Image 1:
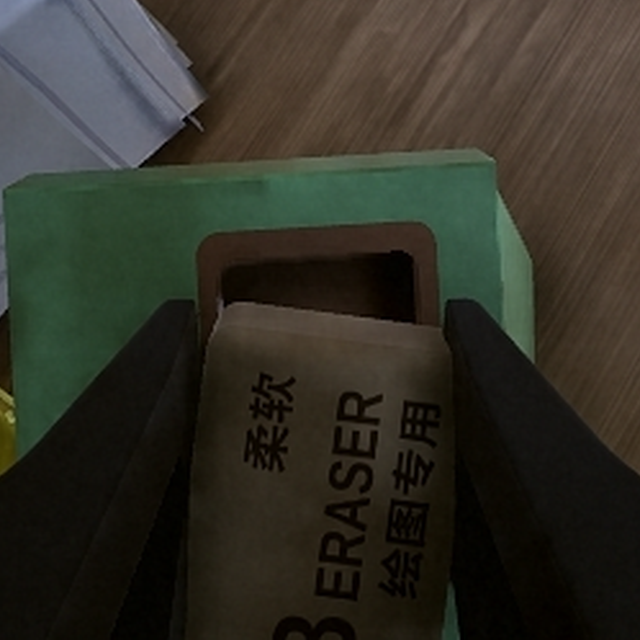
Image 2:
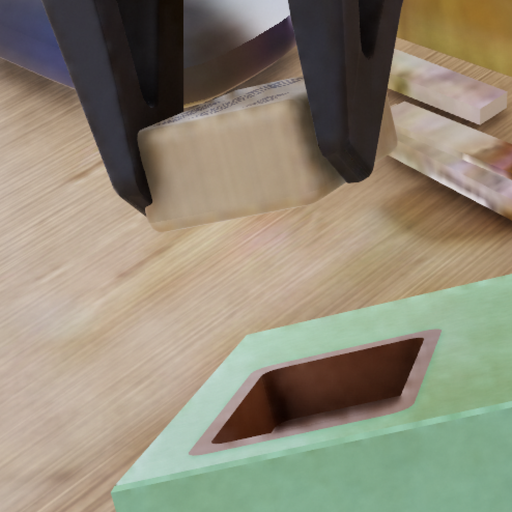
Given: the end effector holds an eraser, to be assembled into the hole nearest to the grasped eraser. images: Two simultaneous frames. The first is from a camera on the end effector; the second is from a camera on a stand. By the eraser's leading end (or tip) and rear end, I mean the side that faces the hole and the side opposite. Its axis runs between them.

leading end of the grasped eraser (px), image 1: (317, 501)
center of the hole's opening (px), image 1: (325, 413)
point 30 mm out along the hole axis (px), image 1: (333, 511)
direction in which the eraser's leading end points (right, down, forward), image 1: [0.01, 0.04, 1.00]
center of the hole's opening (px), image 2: (324, 387)
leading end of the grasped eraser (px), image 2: (282, 190)
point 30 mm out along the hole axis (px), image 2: (269, 182)
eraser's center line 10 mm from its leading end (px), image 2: (264, 120)
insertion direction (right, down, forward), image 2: [0.26, 0.96, 0.11]
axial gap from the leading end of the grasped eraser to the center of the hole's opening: 28.5 mm
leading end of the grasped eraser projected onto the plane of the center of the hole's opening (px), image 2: (334, 385)
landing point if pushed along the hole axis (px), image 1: (312, 409)
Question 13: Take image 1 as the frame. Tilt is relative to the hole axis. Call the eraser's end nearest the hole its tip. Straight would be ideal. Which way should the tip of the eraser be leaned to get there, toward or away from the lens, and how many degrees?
Toward the lens, 2°
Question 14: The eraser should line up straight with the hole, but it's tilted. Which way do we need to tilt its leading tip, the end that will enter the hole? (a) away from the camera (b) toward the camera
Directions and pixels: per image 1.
b
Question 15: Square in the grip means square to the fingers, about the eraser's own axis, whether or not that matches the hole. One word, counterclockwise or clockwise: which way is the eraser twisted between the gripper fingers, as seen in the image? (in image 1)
clockwise
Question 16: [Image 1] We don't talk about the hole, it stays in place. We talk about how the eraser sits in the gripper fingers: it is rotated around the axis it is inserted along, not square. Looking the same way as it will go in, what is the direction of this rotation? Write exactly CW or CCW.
CW
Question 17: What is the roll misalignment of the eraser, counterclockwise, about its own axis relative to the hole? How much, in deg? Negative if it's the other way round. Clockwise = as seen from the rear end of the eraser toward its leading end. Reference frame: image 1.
-10
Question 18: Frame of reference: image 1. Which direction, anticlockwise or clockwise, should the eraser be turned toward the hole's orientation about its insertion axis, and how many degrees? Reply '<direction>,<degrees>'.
anticlockwise,10
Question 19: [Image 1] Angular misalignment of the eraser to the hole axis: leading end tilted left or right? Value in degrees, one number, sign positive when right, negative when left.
1
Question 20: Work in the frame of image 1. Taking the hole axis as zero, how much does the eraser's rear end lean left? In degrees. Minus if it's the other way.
1
